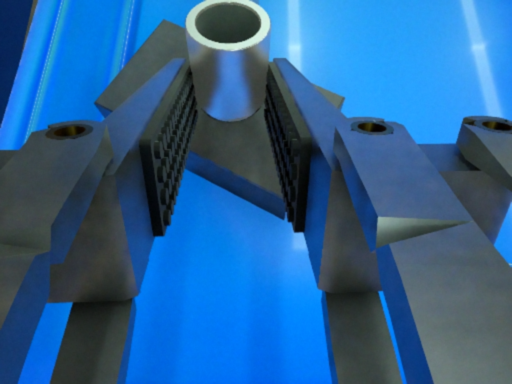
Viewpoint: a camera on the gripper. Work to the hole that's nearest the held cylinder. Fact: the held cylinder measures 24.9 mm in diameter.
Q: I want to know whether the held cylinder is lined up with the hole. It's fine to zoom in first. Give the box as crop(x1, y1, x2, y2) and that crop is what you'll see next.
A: crop(90, 0, 350, 260)
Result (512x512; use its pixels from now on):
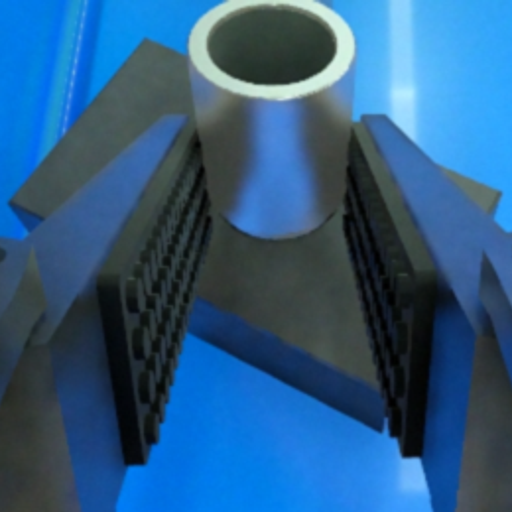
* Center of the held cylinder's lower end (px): [277, 196]
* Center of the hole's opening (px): [277, 182]
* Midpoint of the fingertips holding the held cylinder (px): [276, 181]
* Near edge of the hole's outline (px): [285, 240]
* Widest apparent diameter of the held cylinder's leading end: 117 px
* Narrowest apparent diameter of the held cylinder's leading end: 85 px
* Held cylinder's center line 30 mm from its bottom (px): [272, 49]
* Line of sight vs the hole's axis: 36.4°
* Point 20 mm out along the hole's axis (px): [268, 114]
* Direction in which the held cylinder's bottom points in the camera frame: [-0.03, 0.51, 0.86]
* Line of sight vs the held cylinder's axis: 44.6°
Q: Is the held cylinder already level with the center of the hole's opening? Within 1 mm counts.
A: No
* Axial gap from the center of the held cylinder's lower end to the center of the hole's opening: 11.8 mm
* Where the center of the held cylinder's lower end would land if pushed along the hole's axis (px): [282, 232]
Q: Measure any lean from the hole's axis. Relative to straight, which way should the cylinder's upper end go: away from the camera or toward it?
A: Its upper end should go toward the camera.
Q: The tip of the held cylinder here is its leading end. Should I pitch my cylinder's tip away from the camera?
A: Yes.
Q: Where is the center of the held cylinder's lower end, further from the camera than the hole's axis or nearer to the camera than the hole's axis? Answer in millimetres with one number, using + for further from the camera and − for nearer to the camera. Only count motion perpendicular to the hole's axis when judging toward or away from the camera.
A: -11.7
